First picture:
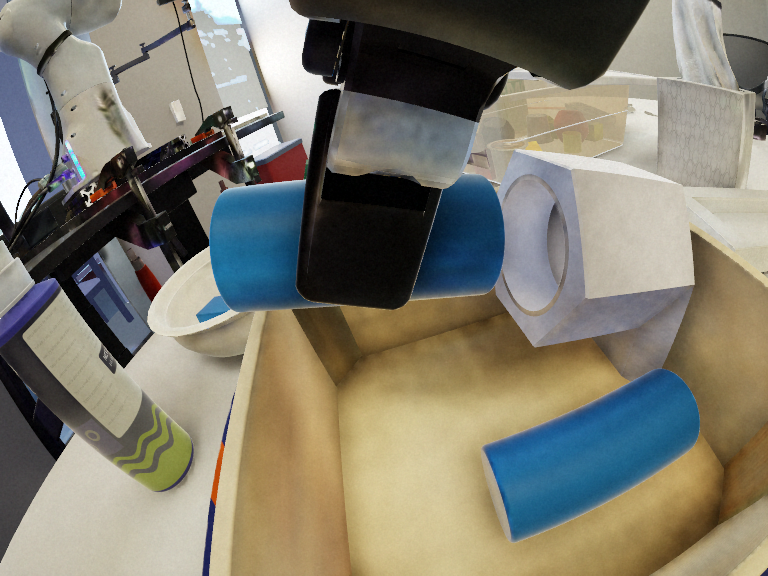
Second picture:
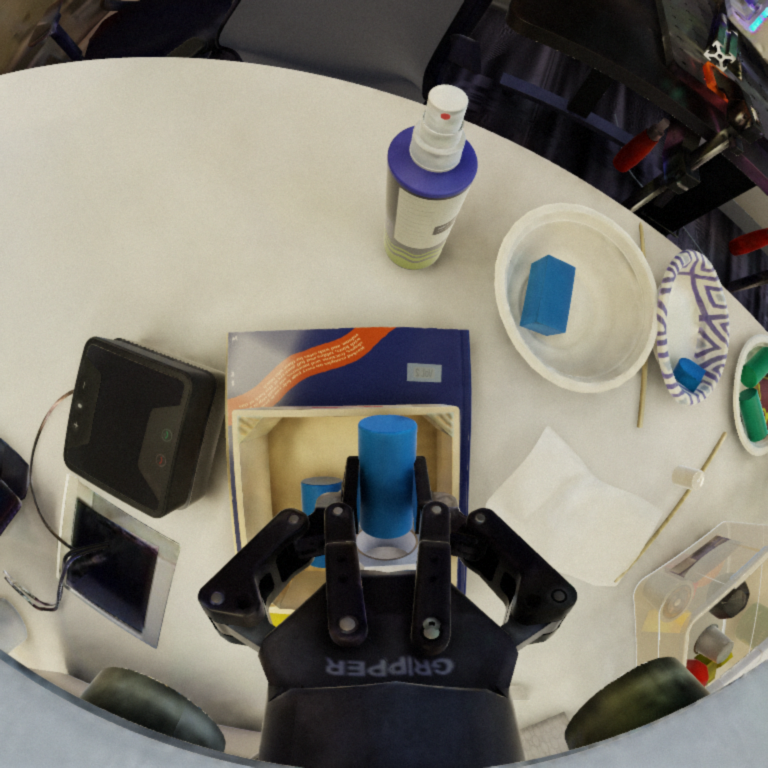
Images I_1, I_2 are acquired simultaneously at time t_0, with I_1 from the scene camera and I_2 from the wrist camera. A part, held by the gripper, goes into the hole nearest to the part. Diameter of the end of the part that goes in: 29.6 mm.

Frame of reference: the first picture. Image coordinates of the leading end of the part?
[480, 234]
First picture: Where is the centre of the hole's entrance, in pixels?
[527, 245]
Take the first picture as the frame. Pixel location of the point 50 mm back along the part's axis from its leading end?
[272, 247]
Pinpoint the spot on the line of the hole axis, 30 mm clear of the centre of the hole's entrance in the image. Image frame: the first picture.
[416, 250]
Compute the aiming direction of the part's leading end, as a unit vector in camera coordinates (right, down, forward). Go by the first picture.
[0.99, -0.07, 0.08]
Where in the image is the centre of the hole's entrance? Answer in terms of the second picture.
[385, 540]
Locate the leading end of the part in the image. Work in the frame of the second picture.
[386, 524]
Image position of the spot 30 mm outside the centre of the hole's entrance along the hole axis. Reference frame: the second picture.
[385, 496]
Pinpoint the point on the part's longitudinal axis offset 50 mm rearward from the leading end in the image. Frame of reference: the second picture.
[387, 441]
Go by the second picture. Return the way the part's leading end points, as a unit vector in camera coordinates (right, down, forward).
[-0.01, 0.97, 0.22]
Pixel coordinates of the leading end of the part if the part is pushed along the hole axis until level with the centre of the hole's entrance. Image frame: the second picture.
[386, 544]
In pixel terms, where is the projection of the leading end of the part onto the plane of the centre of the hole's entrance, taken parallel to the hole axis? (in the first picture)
[529, 233]
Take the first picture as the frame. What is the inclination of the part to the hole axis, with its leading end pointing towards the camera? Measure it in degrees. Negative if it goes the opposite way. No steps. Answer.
1
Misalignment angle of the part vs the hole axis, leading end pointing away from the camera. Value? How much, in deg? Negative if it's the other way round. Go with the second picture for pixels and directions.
0
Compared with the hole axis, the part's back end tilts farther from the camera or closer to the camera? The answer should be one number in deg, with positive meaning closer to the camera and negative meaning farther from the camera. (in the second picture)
0
